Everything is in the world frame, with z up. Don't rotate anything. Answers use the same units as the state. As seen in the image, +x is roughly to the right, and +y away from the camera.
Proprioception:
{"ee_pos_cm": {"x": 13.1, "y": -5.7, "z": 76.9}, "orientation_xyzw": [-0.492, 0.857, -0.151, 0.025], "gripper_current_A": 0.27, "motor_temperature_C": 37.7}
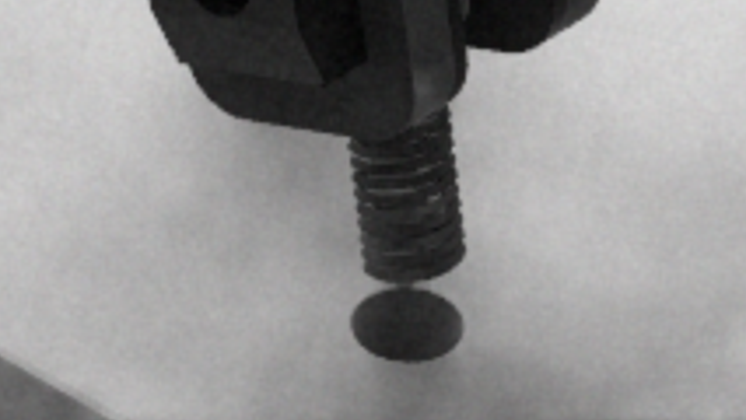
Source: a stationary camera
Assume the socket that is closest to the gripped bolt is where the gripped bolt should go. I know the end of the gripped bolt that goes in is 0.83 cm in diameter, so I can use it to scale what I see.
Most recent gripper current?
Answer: 0.27 A
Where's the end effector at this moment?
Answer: {"x": 13.1, "y": -5.7, "z": 76.9}
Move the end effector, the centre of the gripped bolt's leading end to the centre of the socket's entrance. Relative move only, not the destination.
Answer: {"x": 0.0, "y": 0.0, "z": -0.7}
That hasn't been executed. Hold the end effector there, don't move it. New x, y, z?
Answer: {"x": 13.1, "y": -5.7, "z": 76.9}
